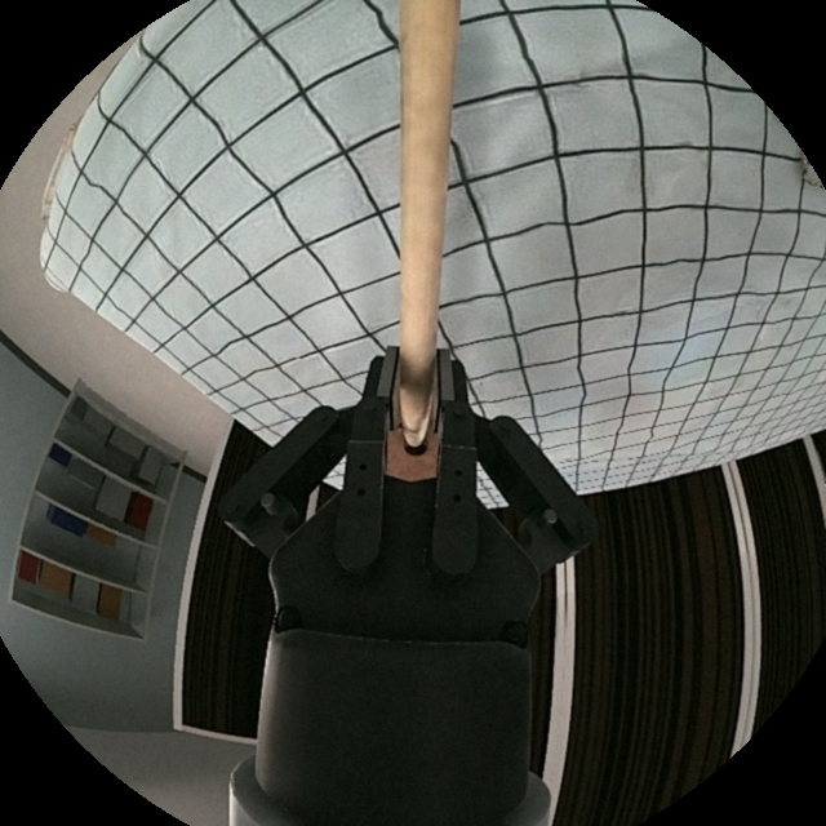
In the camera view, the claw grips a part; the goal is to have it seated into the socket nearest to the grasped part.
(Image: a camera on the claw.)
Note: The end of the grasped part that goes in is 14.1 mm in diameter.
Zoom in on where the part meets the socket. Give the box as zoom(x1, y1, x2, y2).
zoom(330, 350, 460, 480)
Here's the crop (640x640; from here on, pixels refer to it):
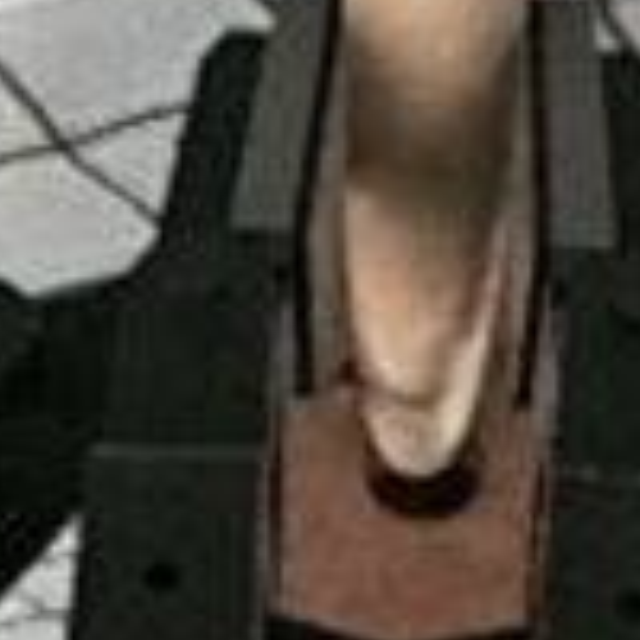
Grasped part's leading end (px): (418, 442)
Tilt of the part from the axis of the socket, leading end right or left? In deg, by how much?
Left, 2 deg
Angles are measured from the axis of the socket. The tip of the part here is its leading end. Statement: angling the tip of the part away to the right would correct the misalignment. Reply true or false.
true
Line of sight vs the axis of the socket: 27 deg
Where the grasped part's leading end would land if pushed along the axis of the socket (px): (418, 450)
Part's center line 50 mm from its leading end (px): (427, 202)
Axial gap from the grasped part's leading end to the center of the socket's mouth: 2.4 mm
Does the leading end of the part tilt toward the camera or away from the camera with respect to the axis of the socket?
Toward
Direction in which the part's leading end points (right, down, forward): [-0.02, 0.59, 0.80]
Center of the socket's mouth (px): (423, 465)
